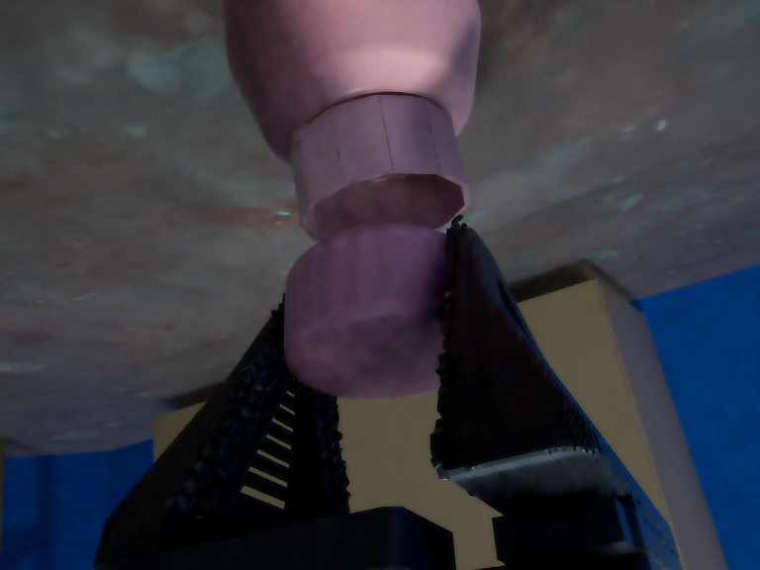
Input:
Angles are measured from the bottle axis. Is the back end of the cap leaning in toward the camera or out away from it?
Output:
toward

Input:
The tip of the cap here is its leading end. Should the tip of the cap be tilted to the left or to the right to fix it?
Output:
The tip should be tilted to the left.

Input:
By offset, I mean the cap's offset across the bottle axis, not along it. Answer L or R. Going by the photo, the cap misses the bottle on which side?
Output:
L

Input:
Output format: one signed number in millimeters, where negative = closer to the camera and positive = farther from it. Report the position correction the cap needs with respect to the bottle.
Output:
-5

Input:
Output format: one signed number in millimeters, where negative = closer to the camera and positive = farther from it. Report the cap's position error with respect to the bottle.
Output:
5

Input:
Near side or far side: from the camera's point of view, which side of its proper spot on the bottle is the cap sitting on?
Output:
Far side
